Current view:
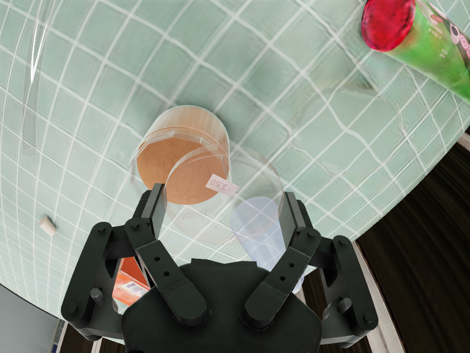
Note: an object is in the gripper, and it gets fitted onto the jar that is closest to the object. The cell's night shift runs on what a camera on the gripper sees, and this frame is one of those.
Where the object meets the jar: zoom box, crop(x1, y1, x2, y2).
crop(120, 60, 400, 340)
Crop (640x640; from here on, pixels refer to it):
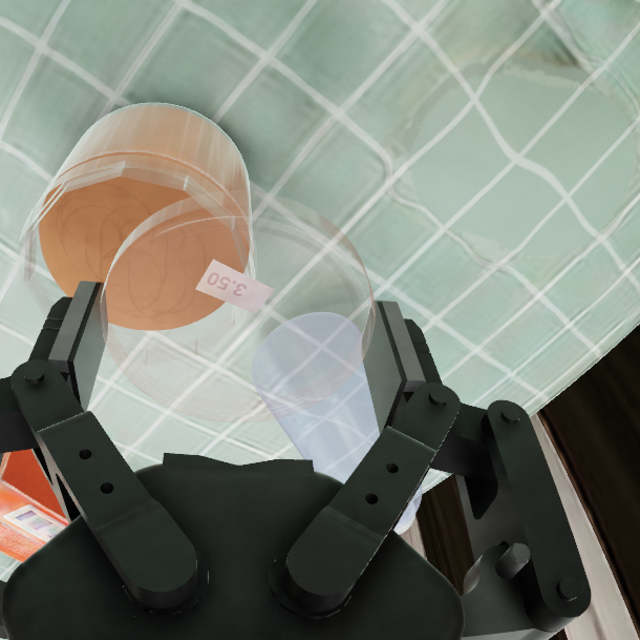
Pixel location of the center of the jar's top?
(133, 281)
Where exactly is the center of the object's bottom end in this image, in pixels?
(237, 312)
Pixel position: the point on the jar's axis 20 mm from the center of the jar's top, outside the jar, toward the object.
(123, 320)
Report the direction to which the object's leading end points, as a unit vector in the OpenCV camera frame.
[-0.03, -0.55, 0.84]
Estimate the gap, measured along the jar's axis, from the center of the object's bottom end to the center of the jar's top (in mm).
9 mm
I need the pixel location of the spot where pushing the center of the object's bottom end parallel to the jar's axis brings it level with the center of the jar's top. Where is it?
(237, 294)
